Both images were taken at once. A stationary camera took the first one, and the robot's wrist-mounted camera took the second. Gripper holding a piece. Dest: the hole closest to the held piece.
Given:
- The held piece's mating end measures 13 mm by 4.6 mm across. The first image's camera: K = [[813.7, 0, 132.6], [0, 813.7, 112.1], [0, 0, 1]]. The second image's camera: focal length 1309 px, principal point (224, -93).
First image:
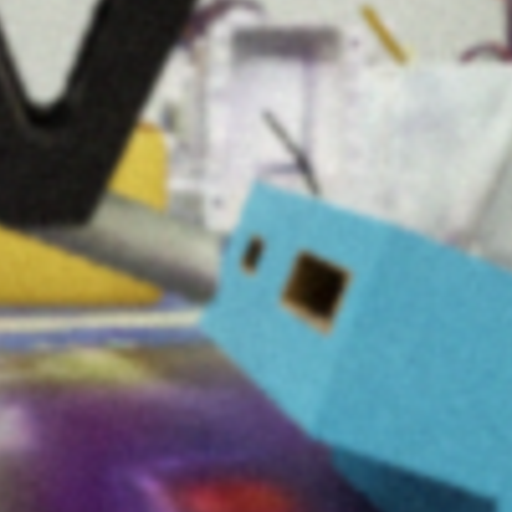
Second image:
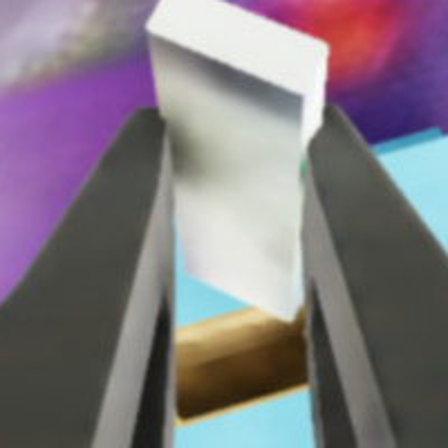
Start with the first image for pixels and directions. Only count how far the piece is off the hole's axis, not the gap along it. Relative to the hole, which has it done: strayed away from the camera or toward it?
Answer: away
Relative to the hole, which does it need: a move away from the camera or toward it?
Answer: toward
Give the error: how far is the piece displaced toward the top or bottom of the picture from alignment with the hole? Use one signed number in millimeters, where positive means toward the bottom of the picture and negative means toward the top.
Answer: +2.9 mm
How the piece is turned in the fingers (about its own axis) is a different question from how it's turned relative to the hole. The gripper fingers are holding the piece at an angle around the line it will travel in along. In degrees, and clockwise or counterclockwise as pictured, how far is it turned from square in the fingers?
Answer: 27 degrees, clockwise
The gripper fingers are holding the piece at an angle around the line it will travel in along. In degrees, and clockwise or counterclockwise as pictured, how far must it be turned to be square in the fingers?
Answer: 27 degrees, counterclockwise
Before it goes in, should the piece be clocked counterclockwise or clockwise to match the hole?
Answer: counterclockwise
